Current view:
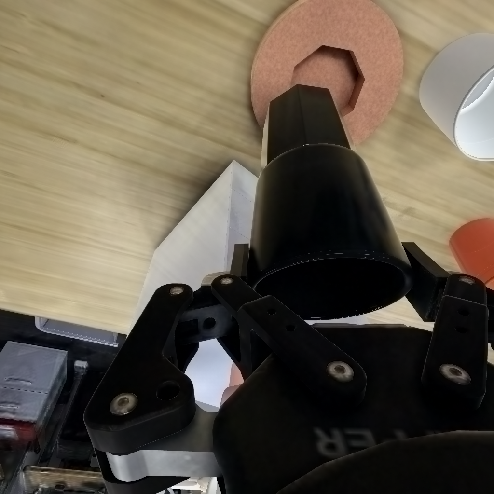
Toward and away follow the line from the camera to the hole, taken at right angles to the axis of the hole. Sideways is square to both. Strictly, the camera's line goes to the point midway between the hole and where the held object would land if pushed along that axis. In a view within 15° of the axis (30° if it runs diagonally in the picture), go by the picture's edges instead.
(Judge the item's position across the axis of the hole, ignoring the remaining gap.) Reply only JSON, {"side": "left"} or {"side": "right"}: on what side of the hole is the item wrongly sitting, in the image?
{"side": "left"}
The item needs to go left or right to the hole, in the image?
Right
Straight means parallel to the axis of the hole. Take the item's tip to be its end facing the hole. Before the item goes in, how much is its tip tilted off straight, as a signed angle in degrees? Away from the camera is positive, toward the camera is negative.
-13°
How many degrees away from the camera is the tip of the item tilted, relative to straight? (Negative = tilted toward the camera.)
-13°
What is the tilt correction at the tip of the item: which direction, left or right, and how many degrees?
Left, 9°
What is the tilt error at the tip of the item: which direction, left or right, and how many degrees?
Right, 9°
